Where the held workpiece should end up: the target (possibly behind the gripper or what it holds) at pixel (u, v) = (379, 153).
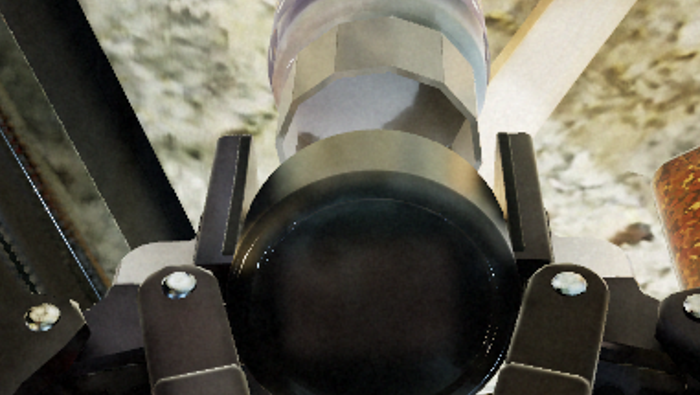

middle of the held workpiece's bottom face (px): (377, 252)
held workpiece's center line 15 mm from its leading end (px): (376, 293)
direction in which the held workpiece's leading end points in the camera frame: [0.00, -0.40, 0.92]
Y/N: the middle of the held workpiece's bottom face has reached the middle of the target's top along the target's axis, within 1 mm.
no
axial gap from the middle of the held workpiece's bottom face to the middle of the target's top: 31 mm
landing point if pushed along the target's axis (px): (380, 143)
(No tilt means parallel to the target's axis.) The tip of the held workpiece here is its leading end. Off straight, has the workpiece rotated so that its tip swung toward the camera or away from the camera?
Away from the camera
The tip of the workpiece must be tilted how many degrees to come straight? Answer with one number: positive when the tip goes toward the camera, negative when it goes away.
+17°
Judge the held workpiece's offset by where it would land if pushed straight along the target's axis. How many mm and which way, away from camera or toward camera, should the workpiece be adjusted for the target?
2 mm away from the camera.
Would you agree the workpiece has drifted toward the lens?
Yes
